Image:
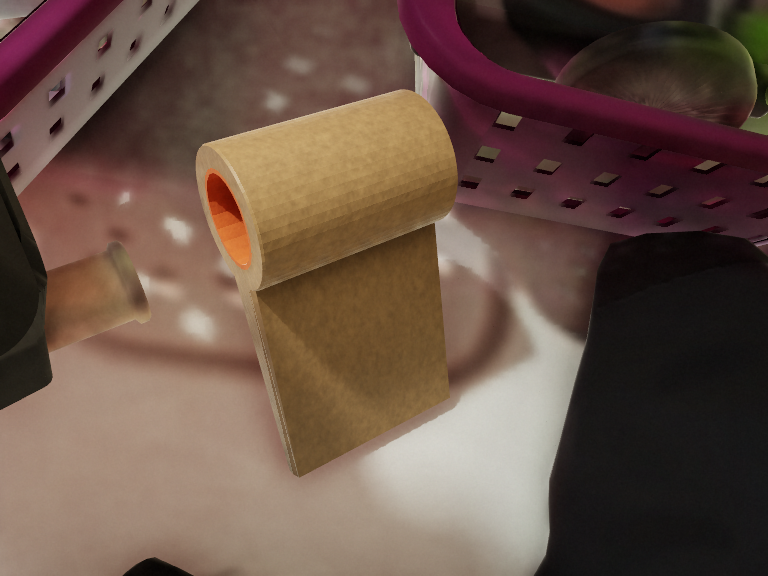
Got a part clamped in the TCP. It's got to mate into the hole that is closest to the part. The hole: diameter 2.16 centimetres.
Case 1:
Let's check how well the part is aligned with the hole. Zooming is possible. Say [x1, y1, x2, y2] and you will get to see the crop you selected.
[0, 80, 320, 400]
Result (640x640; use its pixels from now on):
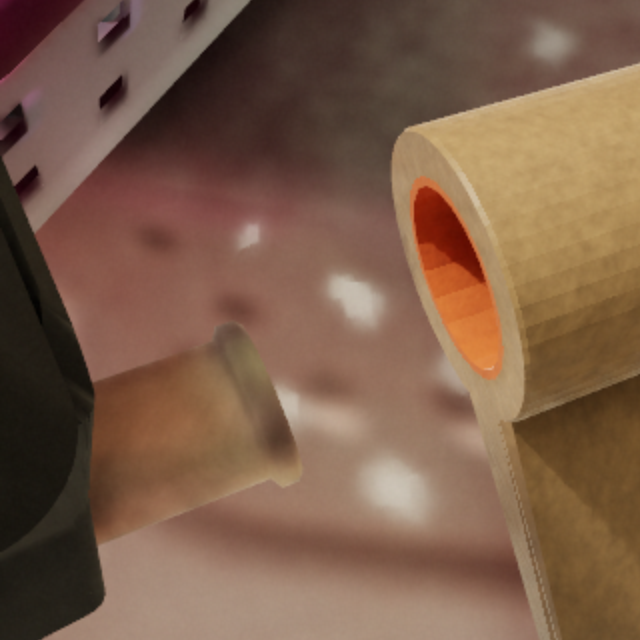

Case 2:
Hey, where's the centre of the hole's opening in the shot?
[455, 279]

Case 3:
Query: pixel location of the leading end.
[271, 399]

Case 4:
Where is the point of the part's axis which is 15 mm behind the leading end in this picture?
[126, 452]

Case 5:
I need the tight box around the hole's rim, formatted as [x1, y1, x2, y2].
[414, 186, 498, 370]

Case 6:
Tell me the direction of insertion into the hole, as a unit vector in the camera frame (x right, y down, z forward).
[0.83, -0.35, 0.44]

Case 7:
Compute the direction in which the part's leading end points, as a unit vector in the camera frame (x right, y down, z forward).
[0.85, -0.37, 0.38]

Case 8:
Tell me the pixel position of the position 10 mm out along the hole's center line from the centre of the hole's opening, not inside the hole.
[370, 307]

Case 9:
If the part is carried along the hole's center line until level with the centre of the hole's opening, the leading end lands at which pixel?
[473, 328]

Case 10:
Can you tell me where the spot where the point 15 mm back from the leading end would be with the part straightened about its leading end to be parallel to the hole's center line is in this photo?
[126, 450]

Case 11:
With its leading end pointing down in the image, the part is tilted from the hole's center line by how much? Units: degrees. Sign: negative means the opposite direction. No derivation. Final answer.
-0.9

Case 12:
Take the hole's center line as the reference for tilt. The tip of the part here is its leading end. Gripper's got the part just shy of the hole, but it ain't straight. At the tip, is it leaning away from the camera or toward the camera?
Toward

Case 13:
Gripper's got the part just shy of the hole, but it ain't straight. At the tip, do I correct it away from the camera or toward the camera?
Away

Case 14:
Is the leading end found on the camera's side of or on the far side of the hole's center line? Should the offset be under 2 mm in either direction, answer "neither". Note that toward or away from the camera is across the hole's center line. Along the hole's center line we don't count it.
neither

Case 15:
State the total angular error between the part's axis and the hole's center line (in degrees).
3.6 deg
